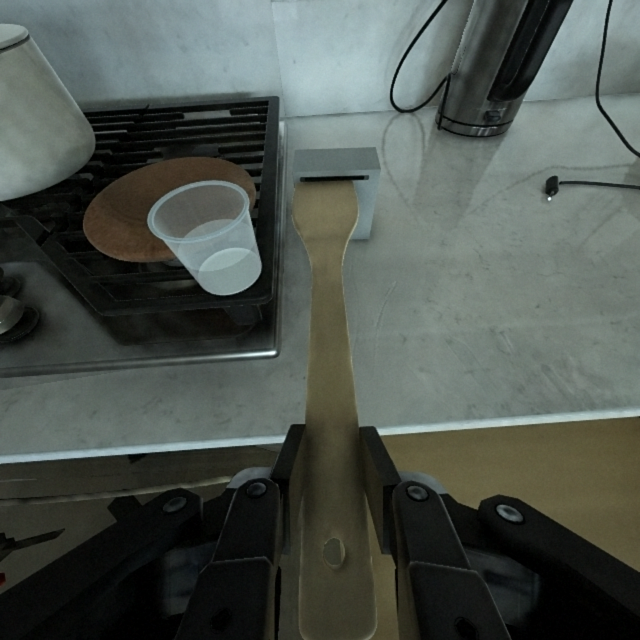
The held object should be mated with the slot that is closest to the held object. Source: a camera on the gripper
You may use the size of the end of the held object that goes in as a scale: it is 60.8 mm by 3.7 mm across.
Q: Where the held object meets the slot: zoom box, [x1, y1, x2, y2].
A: [190, 130, 420, 360]
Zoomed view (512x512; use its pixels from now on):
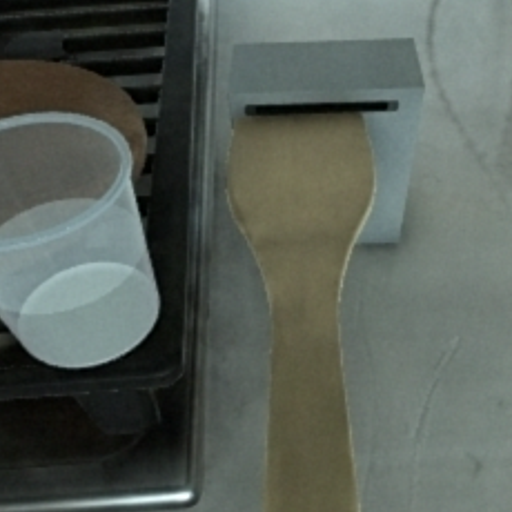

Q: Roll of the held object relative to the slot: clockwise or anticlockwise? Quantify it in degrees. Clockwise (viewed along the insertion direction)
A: anticlockwise, 1 deg

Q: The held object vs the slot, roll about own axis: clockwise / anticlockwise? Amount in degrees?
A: anticlockwise, 1 deg

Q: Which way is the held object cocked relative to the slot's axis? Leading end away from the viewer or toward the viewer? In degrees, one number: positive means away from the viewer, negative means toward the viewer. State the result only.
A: 4

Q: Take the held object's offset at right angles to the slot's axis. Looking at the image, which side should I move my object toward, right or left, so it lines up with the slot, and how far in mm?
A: Right, 10.7 mm

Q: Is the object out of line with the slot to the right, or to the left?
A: left

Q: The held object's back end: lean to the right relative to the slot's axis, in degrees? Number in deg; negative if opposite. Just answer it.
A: 1

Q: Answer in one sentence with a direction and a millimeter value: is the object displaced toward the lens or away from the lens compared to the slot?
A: It is displaced 2.9 mm away from the lens.

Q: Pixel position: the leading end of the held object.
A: (298, 116)

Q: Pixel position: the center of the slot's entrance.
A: (321, 108)

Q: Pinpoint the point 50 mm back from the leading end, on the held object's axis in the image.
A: (300, 174)

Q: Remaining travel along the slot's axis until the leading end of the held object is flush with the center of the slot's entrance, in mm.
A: 0.6 mm

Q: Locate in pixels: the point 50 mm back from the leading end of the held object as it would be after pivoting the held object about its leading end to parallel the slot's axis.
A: (298, 183)

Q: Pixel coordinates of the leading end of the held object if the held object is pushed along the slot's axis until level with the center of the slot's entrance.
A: (298, 115)
